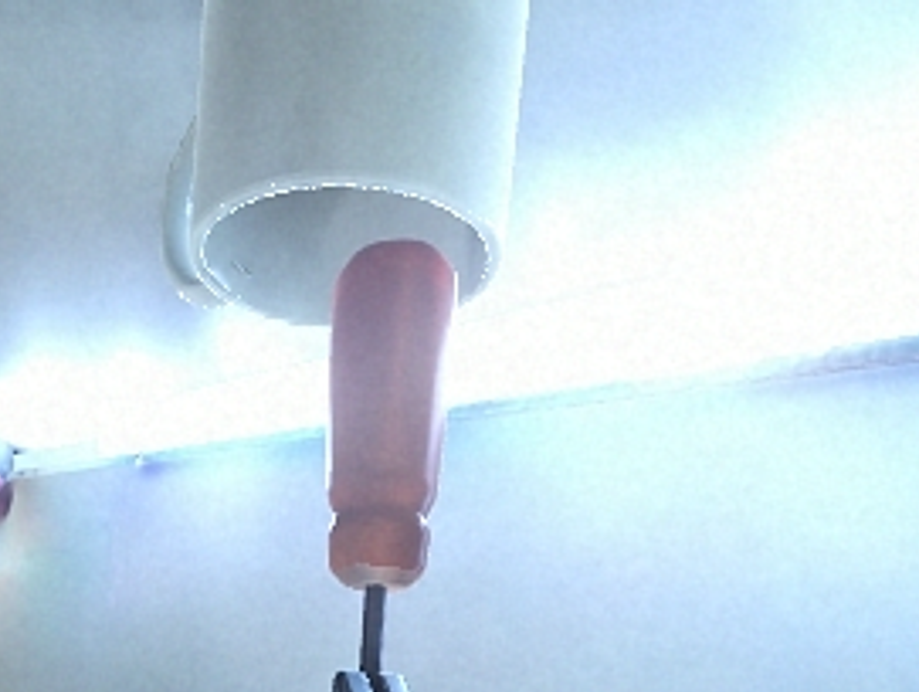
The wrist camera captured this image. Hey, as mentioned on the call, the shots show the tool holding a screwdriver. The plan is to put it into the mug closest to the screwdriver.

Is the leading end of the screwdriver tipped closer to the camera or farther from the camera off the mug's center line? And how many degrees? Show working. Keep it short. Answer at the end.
If it were straight, the screwdriver would be seen about 66° from end-on
It's seen about 55° from end-on
Its rear end leans 66 - 55 = 11° closer to the camera, so its leading end points farther from the camera
So: Farther, 11 degrees

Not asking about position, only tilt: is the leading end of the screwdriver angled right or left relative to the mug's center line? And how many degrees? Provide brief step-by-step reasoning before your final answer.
Leading end at (395, 274)
50 mm back along its center line: (384, 451)
If it were straight, that would be at (379, 461)
The difference has a component of 3.0 px right
At about 3.7 px/mm, that's 3.0 / 3.7 = 0.8 mm
Its rear end leans asin(0.8 / 50) = 1° that way, so its leading end points left
So: Left, 1 degree

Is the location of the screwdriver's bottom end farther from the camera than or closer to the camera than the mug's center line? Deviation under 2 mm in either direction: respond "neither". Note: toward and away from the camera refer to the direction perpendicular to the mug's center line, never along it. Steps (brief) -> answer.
Leading end at (395, 274), mug at (341, 272)
Gap along the axis ≈ 7.8 mm
Pushed straight in, it lands at (398, 244)
Its miss has a component of 29.3 px closer to the camera
Scale that way ≈ 1.75 px/mm
Offset = 29.3 / 1.75 = 16.7 mm
So: Closer
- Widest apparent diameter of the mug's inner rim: 286 px
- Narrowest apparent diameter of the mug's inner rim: 139 px
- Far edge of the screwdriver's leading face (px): (390, 309)
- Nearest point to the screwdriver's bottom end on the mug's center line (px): (339, 299)
